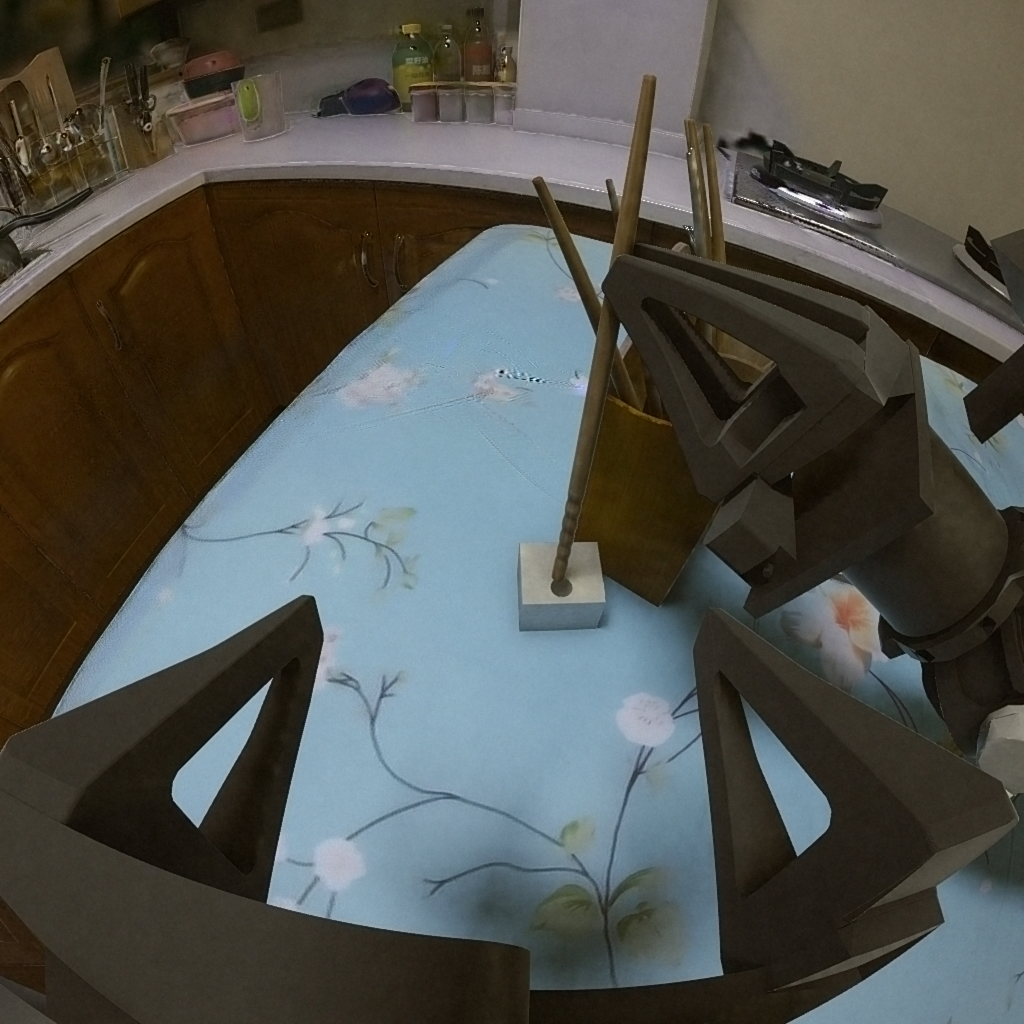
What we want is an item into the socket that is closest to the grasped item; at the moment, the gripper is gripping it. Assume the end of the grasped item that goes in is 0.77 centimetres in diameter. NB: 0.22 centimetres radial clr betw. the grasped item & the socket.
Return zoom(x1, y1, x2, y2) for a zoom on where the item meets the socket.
zoom(510, 530, 610, 630)
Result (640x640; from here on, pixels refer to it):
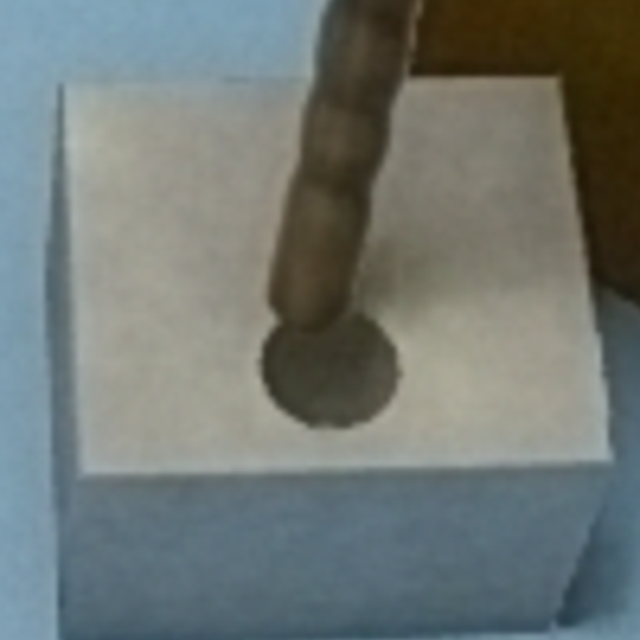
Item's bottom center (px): (308, 299)
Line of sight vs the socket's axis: 30 deg

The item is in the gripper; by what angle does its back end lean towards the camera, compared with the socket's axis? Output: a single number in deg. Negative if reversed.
-4
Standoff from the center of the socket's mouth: 1.5 mm

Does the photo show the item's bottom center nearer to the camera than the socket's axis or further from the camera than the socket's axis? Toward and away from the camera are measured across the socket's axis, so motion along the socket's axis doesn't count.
Further
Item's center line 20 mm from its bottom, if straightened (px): (333, 175)
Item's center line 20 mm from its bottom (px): (337, 163)
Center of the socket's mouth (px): (330, 367)
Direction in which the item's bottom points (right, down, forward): [-0.05, 0.65, 0.76]
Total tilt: 4 deg
